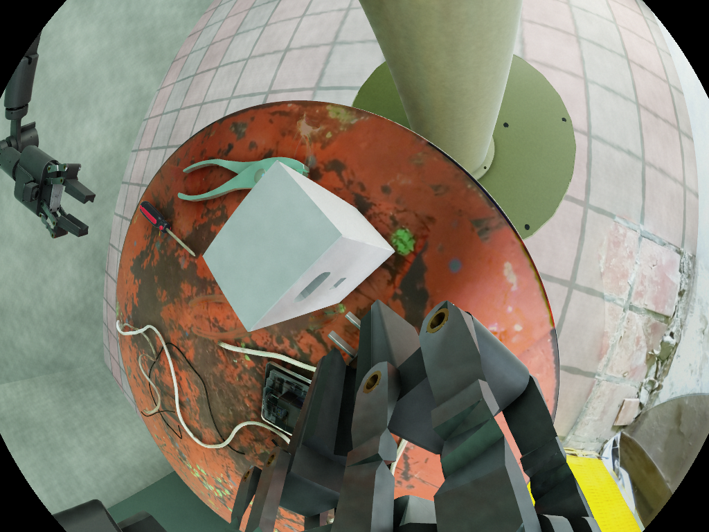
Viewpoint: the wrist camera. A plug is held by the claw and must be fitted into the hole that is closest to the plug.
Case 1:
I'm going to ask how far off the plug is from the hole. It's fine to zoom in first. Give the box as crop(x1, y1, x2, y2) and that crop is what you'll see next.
crop(280, 250, 400, 370)
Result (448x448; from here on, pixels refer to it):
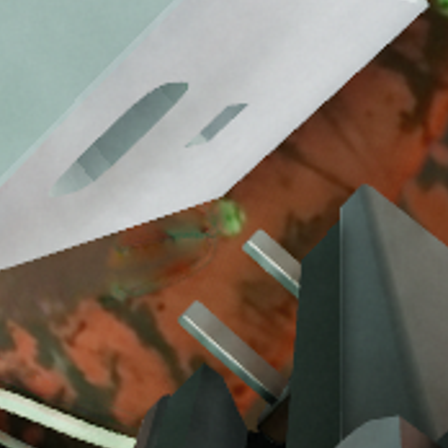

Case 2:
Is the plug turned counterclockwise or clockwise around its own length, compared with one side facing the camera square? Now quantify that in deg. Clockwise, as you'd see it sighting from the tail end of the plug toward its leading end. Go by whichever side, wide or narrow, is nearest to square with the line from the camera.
counterclockwise, 23 degrees

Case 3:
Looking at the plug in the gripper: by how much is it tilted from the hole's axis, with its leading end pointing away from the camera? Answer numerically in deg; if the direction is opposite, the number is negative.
-4

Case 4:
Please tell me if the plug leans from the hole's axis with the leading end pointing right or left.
left

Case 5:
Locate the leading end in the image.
[217, 274]

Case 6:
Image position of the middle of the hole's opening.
[118, 140]

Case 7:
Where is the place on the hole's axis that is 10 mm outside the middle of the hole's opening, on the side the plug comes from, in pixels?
[165, 201]

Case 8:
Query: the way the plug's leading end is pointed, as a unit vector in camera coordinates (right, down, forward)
[-0.75, -0.65, 0.12]

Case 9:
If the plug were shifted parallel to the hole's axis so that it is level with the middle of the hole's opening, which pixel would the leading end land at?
[115, 143]
